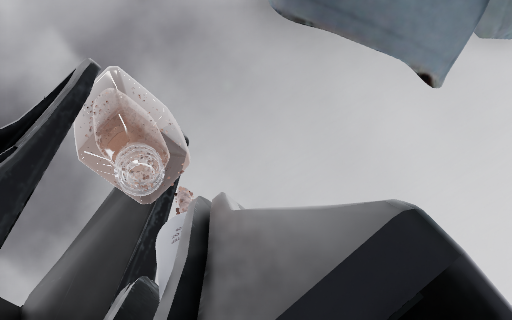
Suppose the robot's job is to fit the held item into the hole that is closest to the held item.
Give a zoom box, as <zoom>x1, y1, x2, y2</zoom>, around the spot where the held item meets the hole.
<zoom>90, 110, 230, 250</zoom>
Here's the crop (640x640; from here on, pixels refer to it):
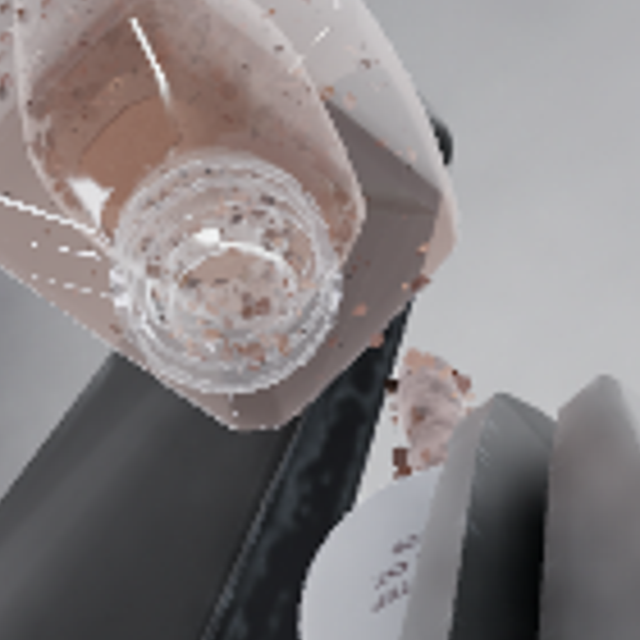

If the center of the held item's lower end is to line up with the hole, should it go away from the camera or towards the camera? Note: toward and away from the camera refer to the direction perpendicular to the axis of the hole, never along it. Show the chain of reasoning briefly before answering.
Leading end at (422, 373), hole at (234, 308)
Gap along the axis ≈ 7.2 mm
Pushed straight in, it lands at (395, 311)
Its miss has a component of 58.1 px away from the camera
Scale that way ≈ 16.41 px/mm
Offset = 58.1 / 16.41 = 3.5 mm
Answer: Towards

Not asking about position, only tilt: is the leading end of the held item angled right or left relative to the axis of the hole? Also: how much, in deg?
5° right

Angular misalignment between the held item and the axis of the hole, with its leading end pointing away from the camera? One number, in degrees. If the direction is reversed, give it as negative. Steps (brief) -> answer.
If it were straight, the held item would be seen about 30° from end-on
It's seen about 24° from end-on
Its tail end leans 30 - 24 = 6° towards the camera, so its leading end points away from the camera
Answer: 6

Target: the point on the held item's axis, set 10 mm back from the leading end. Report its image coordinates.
(437, 456)

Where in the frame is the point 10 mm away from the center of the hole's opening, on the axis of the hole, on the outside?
(261, 396)

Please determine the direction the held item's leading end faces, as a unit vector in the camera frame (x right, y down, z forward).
[-0.19, -0.36, 0.92]

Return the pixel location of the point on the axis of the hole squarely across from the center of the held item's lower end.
(253, 371)

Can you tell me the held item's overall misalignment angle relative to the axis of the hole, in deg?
8

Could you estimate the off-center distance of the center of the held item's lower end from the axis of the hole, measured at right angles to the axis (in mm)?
8.7
